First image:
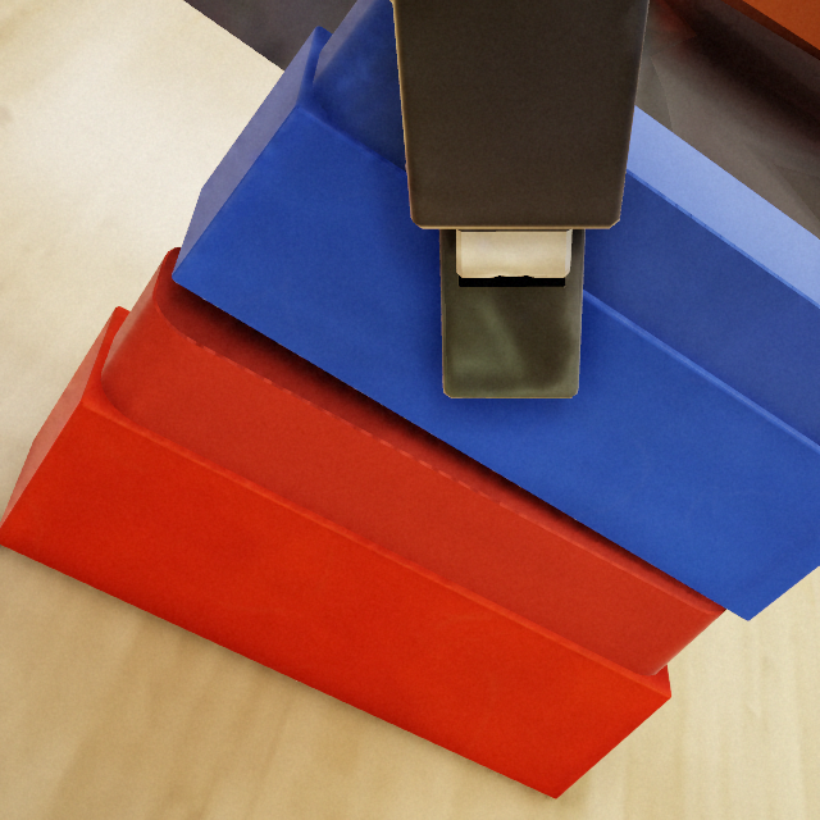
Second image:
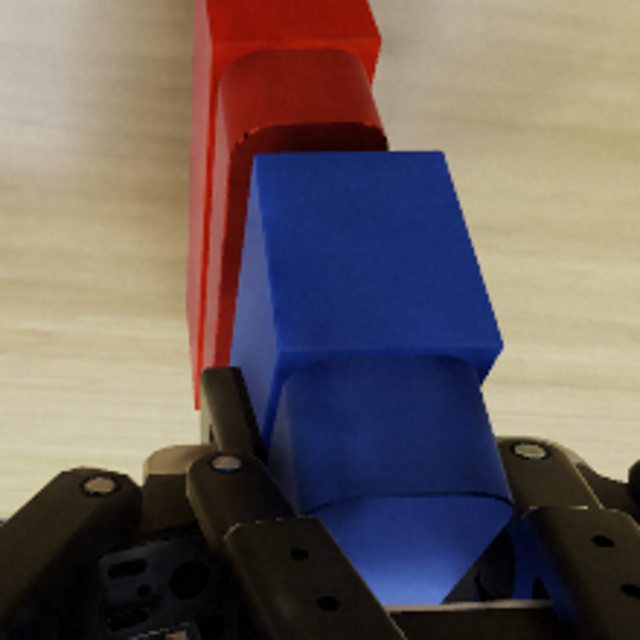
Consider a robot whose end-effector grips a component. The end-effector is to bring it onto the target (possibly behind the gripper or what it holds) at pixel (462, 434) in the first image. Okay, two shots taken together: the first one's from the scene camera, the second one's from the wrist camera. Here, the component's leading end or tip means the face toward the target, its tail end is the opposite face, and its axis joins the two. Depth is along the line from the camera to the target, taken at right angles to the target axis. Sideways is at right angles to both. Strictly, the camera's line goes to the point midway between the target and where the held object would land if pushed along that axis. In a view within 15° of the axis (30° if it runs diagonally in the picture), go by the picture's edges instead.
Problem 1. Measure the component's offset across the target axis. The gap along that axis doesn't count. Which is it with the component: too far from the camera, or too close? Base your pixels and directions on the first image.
Too far from the camera, 5 mm.
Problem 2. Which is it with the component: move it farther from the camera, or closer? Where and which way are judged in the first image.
Move it closer to the camera, 5 mm.
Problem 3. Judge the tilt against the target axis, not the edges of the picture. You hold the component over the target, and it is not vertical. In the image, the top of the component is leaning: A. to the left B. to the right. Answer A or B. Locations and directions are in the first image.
B
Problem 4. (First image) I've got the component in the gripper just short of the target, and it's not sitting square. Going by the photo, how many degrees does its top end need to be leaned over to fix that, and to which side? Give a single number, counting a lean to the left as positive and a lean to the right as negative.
3°
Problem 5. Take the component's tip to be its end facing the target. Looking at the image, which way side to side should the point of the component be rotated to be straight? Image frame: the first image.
Right
